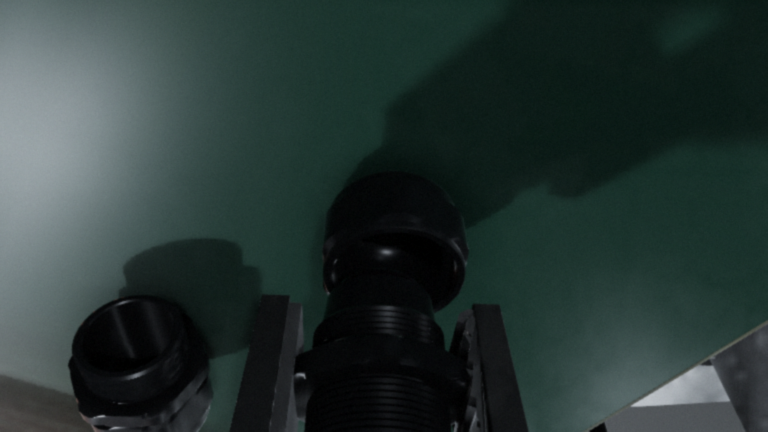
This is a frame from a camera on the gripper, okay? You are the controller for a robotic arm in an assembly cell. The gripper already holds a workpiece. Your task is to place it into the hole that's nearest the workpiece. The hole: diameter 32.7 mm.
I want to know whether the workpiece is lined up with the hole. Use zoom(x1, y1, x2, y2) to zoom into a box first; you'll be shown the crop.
zoom(260, 102, 590, 432)
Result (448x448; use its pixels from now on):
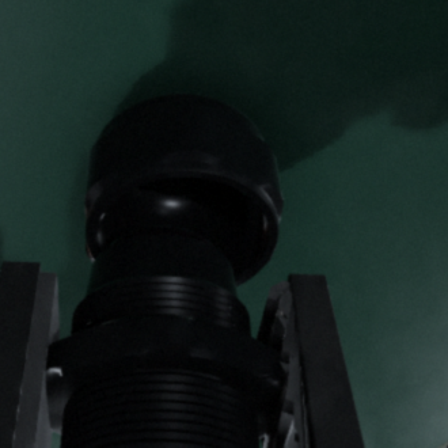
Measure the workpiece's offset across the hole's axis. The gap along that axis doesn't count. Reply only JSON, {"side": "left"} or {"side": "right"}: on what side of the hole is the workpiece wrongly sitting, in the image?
{"side": "left"}
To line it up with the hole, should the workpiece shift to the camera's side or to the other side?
the camera's side
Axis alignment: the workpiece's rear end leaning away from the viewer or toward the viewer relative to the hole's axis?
Away
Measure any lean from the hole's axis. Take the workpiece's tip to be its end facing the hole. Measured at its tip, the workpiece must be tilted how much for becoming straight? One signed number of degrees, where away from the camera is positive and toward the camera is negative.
+7°
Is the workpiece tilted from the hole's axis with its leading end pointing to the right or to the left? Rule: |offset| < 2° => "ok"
ok
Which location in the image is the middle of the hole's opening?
(182, 239)
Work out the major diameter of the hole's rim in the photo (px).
167
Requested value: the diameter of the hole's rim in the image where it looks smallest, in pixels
113
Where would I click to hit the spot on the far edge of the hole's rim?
(183, 293)
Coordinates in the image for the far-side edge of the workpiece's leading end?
(163, 287)
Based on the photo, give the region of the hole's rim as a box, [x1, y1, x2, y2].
[99, 179, 266, 292]
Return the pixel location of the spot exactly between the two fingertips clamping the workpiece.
(160, 321)
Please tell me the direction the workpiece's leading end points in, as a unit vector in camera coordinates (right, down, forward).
[0.00, -0.75, 0.66]
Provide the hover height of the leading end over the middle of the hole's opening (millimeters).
2.7
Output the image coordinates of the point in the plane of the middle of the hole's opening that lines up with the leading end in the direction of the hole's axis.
(161, 245)
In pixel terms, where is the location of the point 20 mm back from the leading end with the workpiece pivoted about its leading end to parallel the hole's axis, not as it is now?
(162, 342)
